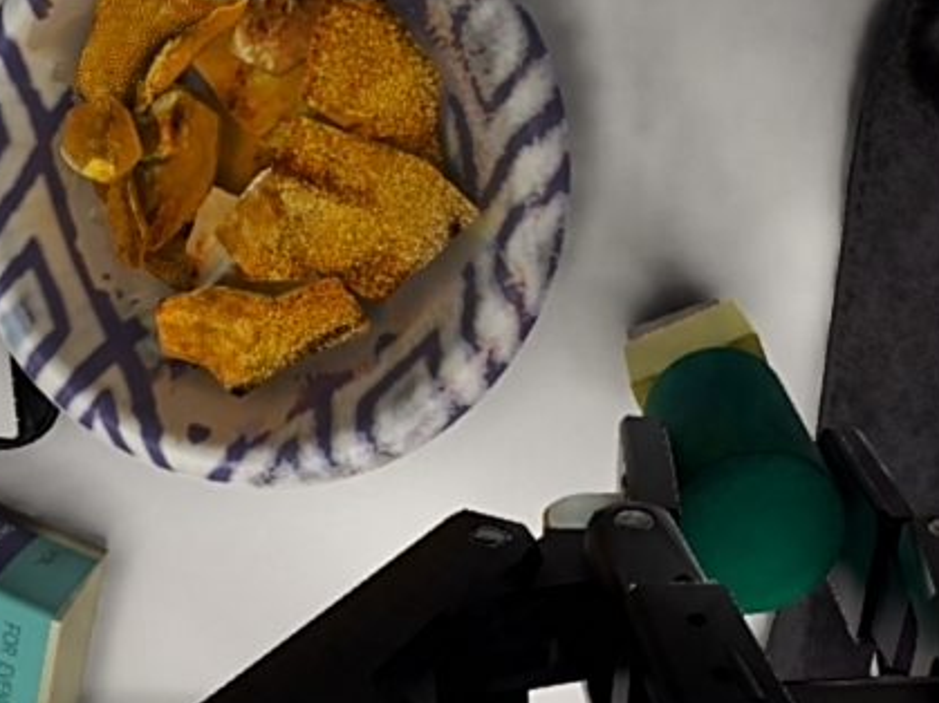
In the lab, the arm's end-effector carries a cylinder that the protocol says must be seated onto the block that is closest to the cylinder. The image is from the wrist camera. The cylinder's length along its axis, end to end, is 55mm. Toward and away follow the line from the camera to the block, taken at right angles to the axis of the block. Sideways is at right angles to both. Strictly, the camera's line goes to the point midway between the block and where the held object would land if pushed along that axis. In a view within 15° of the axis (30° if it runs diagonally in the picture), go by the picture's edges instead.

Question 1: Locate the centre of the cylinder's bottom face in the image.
[715, 414]
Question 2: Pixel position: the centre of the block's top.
[716, 416]
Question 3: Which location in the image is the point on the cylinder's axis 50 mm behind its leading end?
[752, 527]
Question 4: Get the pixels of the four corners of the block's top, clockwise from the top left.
[629, 382], [757, 330], [799, 447], [676, 497]
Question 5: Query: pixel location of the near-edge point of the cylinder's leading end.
[682, 352]
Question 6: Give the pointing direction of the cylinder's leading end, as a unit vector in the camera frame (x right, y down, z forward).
[0.01, -0.33, 0.94]
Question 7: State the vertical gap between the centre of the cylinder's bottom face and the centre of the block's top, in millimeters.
7.0 mm
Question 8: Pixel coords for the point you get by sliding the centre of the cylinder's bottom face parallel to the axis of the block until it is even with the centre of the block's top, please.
[709, 402]
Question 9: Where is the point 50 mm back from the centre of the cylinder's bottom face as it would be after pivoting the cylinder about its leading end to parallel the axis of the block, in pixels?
[772, 522]
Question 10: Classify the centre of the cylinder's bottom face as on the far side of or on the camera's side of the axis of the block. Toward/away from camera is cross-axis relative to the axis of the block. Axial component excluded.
camera's side
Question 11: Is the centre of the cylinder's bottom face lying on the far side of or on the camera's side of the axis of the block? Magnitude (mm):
camera's side, 3.6 mm
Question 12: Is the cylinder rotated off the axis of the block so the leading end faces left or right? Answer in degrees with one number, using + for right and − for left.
4
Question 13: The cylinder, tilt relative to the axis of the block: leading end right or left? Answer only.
right
